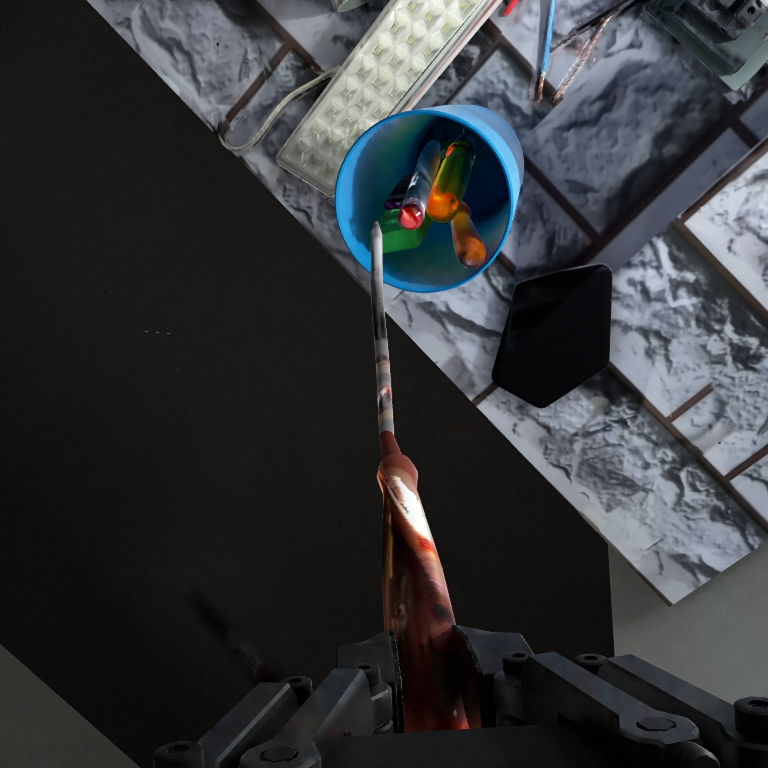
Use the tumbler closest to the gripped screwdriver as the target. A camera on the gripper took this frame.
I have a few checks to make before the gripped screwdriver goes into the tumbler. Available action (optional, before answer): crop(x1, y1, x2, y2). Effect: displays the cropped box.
crop(230, 20, 650, 440)
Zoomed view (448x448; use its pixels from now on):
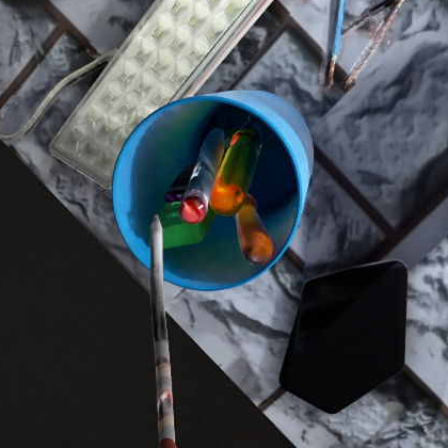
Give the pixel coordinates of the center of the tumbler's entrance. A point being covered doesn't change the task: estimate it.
[204, 197]
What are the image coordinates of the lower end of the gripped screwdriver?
[155, 216]
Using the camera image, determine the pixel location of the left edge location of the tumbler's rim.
[114, 194]
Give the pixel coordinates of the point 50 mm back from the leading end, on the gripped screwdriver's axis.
[165, 284]
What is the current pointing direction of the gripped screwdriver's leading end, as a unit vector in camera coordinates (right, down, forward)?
[-0.08, -0.65, 0.75]
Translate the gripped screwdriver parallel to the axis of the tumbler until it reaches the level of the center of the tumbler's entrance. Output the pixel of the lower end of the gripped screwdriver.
[165, 209]
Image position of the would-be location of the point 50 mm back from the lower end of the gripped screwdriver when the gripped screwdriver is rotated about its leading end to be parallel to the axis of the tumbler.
[126, 239]
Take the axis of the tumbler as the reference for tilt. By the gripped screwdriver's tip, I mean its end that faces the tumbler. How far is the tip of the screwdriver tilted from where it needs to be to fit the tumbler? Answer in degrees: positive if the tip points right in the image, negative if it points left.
-16°
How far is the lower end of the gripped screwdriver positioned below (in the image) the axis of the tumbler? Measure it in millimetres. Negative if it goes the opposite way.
6
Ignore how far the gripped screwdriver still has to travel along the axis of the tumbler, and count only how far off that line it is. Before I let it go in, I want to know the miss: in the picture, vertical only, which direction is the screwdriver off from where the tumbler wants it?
Down
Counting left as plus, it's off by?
17 mm
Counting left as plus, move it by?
-17 mm
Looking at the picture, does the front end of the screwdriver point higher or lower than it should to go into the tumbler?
higher
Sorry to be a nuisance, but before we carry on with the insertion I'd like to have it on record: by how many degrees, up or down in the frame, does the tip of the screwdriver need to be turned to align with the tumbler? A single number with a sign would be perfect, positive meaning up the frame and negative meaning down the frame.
-21°
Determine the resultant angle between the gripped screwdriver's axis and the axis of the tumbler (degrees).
26°
